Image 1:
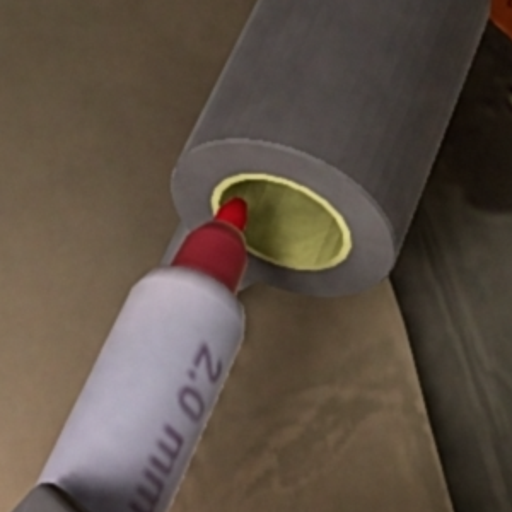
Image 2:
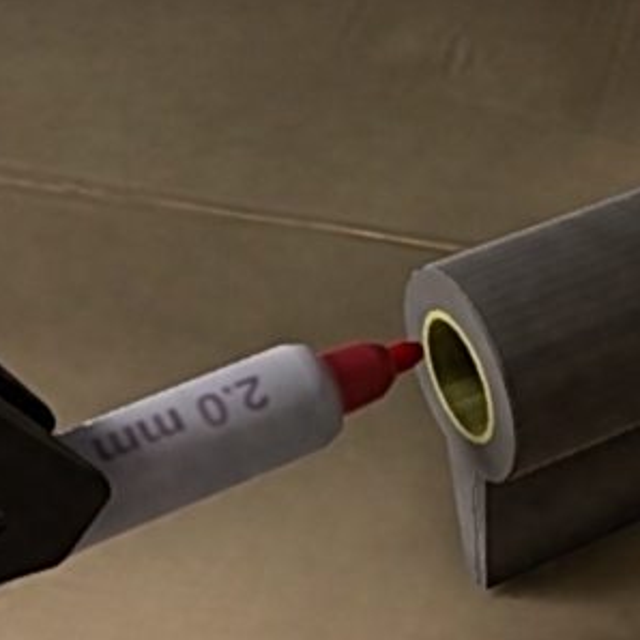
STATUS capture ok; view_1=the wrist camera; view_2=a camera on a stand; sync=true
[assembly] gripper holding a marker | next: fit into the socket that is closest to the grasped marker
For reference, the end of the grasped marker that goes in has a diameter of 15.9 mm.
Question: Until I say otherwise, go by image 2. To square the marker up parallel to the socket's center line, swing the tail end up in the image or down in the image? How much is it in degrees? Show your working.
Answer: Leading end at (424, 348)
30 mm back along its center line: (237, 424)
If it were straight, that would be at (236, 419)
The difference has a component of 4.6 px down in the image
At about 7.15 px/mm, that's 4.6 / 7.15 = 0.6 mm
Its tail end leans asin(0.6 / 30) = 1° that way, so its leading end points up in the image
Answer: Up, 1°
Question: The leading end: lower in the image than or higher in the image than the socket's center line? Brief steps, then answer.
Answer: Leading end at (424, 348), socket at (457, 377)
Gap along the axis ≈ 1.6 mm
Pushed straight in, it lands at (433, 344)
Its miss has a component of 39.5 px up in the image
Scale that way ≈ 6.86 px/mm
Offset = 39.5 / 6.86 = 5.8 mm
Answer: Higher
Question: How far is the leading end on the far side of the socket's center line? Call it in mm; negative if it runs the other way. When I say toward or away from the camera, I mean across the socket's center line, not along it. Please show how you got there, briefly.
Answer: Image 2: leading end at (424, 348), socket at (457, 377)
Image 1: leading end at (240, 200), socket at (280, 223)
Let g be the gap along the axis, d the offset away from image 2's camera, and s the offset downward in image 2
s ≈ -5.8 mm
In image 2 it looks 3.0 mm out along the axis: 0.94 g + 0.35 d = 3.0
In image 1 it looks -6.3 mm across the axis (right is positive): -0.91 d + 0.4 s = -6.3
Solving: g = 1.6 mm, d = 4.4 mm
Answer: 4.4
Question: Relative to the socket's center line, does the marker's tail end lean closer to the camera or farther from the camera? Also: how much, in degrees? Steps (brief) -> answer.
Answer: If it were straight, the marker would be seen about 70° from end-on
It's seen about 71° from end-on
Its tail end leans 71 - 70 = 1° farther from the camera, so its leading end points closer to the camera
Answer: Farther, 1°
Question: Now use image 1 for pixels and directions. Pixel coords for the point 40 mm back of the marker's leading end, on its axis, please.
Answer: (126, 445)
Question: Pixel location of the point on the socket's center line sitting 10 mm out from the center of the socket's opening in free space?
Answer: (255, 279)
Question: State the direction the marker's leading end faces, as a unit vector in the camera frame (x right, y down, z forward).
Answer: [0.39, -0.73, 0.56]
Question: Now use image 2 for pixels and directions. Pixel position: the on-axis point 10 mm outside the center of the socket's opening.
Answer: (396, 401)
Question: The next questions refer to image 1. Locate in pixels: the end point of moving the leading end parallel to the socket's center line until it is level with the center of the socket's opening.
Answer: (244, 191)
